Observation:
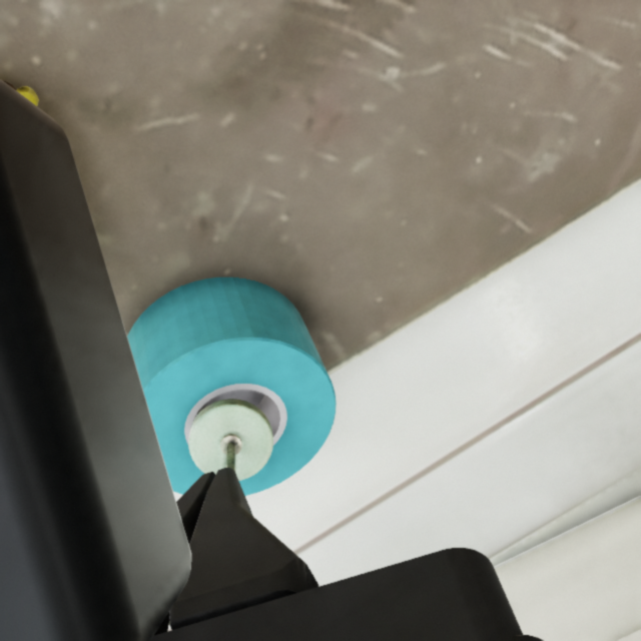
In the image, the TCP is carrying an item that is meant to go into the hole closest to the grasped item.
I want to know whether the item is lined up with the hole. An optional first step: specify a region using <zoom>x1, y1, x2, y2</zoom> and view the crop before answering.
<zoom>140, 390, 310, 560</zoom>
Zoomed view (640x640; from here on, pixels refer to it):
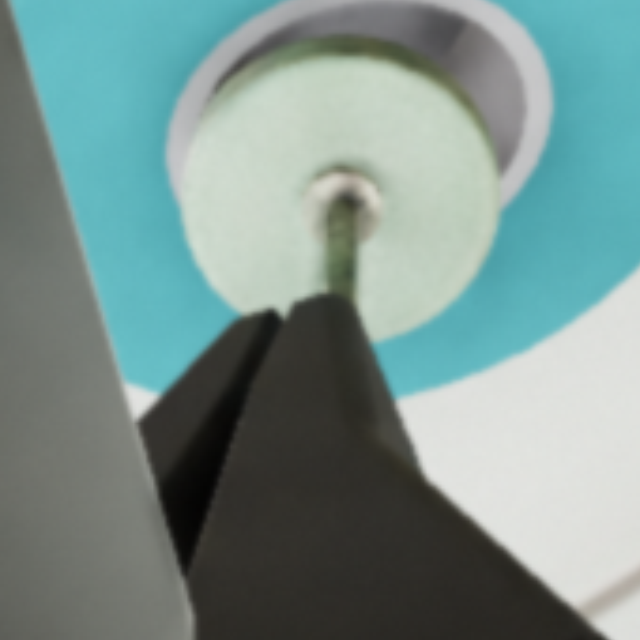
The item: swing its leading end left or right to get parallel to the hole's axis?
left
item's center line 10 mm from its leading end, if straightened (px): (366, 271)
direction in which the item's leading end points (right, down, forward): [-0.11, -0.25, 0.96]
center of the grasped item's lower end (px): (342, 178)
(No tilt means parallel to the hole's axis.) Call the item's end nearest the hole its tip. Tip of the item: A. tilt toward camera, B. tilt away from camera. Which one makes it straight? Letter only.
A
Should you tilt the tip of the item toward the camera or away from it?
toward
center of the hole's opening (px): (362, 133)
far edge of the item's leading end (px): (374, 317)
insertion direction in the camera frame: [-0.27, -0.54, 0.80]
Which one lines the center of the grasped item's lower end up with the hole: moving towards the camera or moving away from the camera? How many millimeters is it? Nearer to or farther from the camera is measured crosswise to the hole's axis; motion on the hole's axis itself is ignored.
0.4 mm away
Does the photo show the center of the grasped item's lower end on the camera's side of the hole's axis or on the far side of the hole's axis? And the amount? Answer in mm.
0.4 mm to the camera's side
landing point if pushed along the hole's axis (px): (331, 137)
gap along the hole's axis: 4.5 mm
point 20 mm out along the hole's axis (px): (415, 319)
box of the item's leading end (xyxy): [185, 31, 496, 320]
